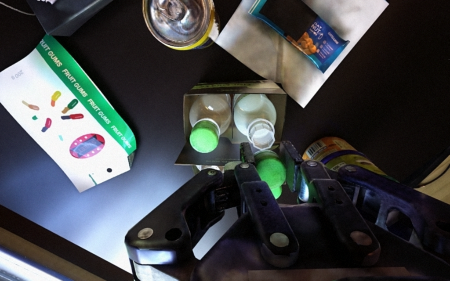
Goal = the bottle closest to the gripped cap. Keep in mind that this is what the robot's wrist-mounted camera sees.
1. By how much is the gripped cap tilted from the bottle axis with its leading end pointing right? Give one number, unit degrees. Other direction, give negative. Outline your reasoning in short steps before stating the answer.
Leading end at (264, 166)
10 mm back along its center line: (267, 170)
If it were straight, that would be at (266, 173)
The difference has a component of 1.3 px right
At about 1.41 px/mm, that's 1.3 / 1.41 = 0.9 mm
Its rear end leans asin(0.9 / 10) = 5° that way, so its leading end points left
Answer: -5
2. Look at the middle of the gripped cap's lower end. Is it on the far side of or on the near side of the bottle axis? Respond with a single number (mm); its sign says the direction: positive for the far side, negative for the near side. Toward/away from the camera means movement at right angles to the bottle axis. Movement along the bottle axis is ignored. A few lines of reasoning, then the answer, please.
Leading end at (264, 166), bottle at (263, 139)
Gap along the axis ≈ 31.9 mm
Pushed straight on, it lands at (259, 148)
Its miss has a component of 7.9 px to the far side
Scale that way ≈ 1.04 px/mm
Offset = 7.9 / 1.04 = 7.6 mm
Answer: 7.6
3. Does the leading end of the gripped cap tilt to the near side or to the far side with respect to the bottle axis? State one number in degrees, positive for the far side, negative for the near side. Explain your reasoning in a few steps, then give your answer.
Leading end at (264, 166)
10 mm back along its center line: (267, 170)
If it were straight, that would be at (266, 173)
The difference has a component of 2.4 px to the near side
At about 1.21 px/mm, that's 2.4 / 1.21 = 2.0 mm
Its rear end leans asin(2.0 / 10) = 12° that way, so its leading end points to the far side
Answer: 12
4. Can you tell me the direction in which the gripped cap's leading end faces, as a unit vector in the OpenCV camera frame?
[0.00, -0.18, 0.98]
